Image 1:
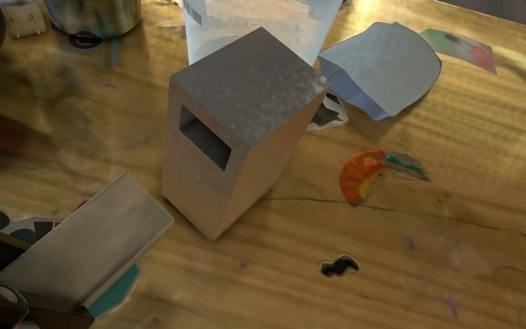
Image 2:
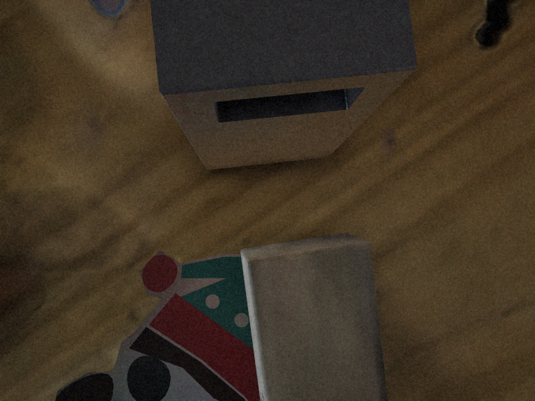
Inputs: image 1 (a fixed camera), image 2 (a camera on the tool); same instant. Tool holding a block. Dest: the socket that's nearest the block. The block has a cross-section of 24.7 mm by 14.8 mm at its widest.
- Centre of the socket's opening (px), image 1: [203, 138]
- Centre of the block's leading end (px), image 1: [151, 199]
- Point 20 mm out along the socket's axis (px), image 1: [162, 168]
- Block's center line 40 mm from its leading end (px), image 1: [56, 281]
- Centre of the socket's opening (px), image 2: [286, 106]
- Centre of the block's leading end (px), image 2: [302, 245]
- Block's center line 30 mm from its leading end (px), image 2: [319, 384]
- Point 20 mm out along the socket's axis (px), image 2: [299, 215]
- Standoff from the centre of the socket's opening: 25.7 mm
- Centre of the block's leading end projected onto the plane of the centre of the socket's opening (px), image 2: [288, 122]
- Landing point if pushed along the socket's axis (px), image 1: [201, 161]
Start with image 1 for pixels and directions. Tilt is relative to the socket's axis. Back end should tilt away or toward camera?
toward
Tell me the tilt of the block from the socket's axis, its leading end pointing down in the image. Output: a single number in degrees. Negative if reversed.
-5
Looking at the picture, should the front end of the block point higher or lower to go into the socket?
lower
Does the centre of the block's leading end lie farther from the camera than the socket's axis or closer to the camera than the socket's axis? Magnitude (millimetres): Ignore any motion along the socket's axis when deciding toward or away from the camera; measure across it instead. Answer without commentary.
Farther, 13.2 mm
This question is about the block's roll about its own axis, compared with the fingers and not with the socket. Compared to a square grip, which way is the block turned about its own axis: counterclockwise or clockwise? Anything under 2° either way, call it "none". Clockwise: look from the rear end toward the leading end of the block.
Clockwise
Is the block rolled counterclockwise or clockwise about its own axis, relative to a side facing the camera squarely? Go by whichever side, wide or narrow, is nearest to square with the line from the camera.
Counterclockwise
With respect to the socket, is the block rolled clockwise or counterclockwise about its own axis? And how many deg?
Clockwise, 6°
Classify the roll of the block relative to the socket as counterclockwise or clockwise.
Clockwise
